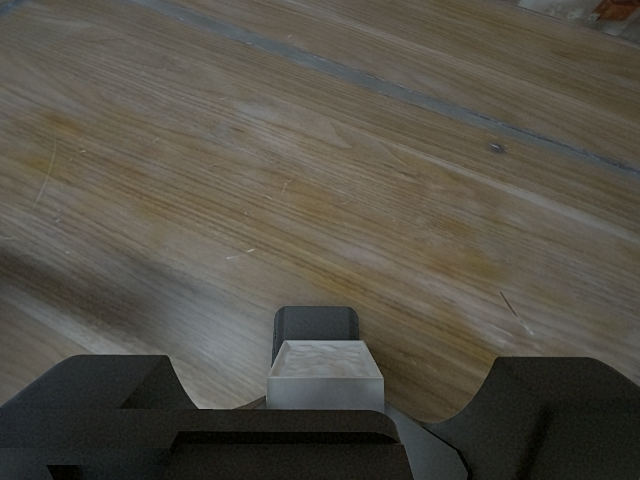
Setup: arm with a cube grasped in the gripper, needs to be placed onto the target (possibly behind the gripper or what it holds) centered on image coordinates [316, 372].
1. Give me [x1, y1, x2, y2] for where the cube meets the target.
[190, 180, 490, 480]
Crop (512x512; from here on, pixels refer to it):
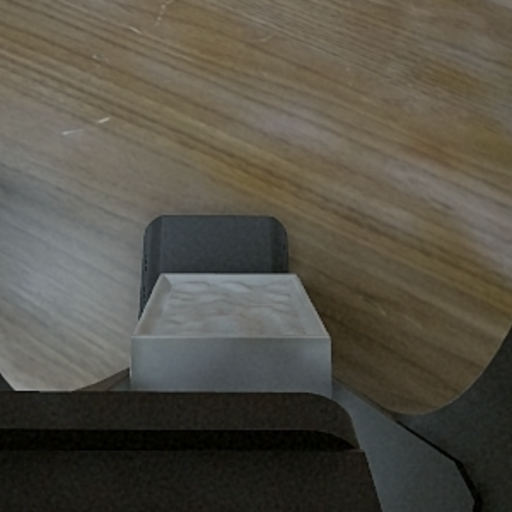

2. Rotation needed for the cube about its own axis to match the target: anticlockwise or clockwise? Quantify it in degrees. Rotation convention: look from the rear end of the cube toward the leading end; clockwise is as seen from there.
0°

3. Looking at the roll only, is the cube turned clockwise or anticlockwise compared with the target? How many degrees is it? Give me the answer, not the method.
0°

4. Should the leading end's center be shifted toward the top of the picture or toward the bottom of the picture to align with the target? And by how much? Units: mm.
Up, 4.2 mm

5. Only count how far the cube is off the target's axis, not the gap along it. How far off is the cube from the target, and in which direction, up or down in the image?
4.2 mm down

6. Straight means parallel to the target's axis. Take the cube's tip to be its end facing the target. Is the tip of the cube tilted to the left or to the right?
The tip is tilted to the right.

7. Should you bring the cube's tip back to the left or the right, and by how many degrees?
The left, 3°

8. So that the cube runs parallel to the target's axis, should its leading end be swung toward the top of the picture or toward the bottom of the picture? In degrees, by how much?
Down, 17°

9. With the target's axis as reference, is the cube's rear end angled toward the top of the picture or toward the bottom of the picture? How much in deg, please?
Down, 17°
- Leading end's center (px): (228, 344)
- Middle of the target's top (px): (216, 329)
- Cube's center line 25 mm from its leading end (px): (229, 382)
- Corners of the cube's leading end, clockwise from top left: (159, 273), (296, 273), (298, 418), (158, 418)
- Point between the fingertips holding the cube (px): (226, 374)

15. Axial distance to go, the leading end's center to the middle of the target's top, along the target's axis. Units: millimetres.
Can't tell exactly from nearly end-on: probably 0 to 13 mm. A look from the side would settle it.
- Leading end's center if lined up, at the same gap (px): (217, 332)
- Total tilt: 17°
